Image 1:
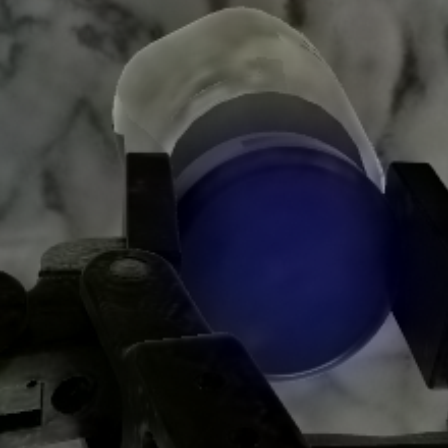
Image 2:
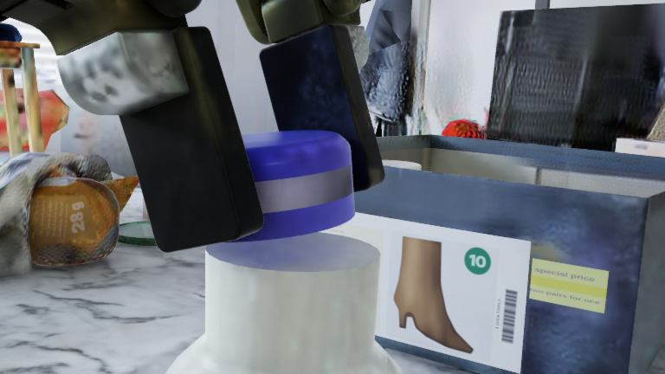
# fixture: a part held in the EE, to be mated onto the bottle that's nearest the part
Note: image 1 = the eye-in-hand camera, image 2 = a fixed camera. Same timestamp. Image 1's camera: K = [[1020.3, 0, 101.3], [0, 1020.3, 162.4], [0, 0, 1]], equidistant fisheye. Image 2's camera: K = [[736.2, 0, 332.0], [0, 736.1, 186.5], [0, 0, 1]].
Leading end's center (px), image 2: (263, 222)
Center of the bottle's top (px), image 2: (293, 248)
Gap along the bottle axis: 4 mm
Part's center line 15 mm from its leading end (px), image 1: (282, 268)
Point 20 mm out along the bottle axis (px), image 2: (298, 152)

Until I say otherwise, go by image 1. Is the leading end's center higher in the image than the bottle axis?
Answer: No

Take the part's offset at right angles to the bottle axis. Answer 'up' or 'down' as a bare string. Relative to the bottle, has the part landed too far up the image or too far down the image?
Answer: down

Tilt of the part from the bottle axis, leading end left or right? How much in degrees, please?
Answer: Left, 5°

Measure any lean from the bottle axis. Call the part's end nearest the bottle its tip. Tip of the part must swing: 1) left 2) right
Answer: 2
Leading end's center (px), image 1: (268, 242)
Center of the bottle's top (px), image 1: (266, 194)
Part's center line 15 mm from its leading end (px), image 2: (256, 151)
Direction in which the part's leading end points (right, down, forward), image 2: [0.09, 0.98, 0.16]
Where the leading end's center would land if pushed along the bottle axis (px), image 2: (262, 242)
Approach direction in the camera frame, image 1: [0.09, -0.09, 0.99]
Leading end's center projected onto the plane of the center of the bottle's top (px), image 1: (266, 238)
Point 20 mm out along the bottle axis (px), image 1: (275, 209)

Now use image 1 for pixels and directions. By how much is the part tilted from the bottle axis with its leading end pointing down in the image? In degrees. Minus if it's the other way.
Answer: -7
